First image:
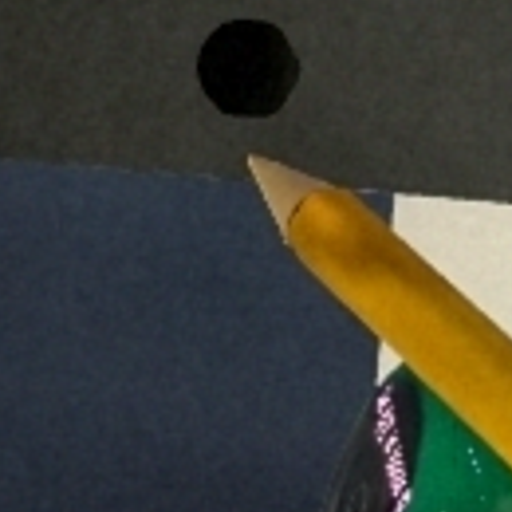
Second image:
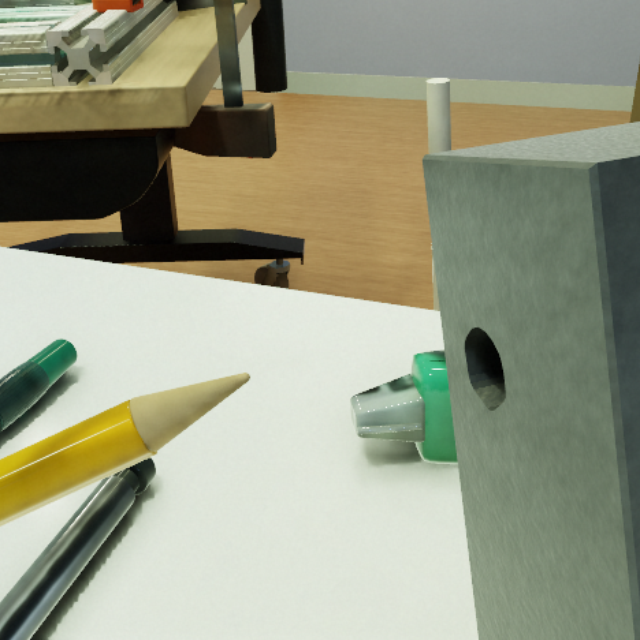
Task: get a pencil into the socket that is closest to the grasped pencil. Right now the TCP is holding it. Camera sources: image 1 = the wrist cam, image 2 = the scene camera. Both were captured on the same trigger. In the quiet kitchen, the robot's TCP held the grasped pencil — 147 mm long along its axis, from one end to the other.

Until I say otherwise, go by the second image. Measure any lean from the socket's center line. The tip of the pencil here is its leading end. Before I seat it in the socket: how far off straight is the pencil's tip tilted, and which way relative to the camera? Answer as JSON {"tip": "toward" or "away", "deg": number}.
{"tip": "toward", "deg": 19}
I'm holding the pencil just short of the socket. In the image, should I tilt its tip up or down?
Down
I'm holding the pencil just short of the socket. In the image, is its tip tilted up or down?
Up
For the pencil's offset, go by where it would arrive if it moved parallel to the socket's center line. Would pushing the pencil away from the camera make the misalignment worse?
Yes
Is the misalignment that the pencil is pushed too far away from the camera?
Yes
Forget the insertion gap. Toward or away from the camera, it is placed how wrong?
Too far away from the camera
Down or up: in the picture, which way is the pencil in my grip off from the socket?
up
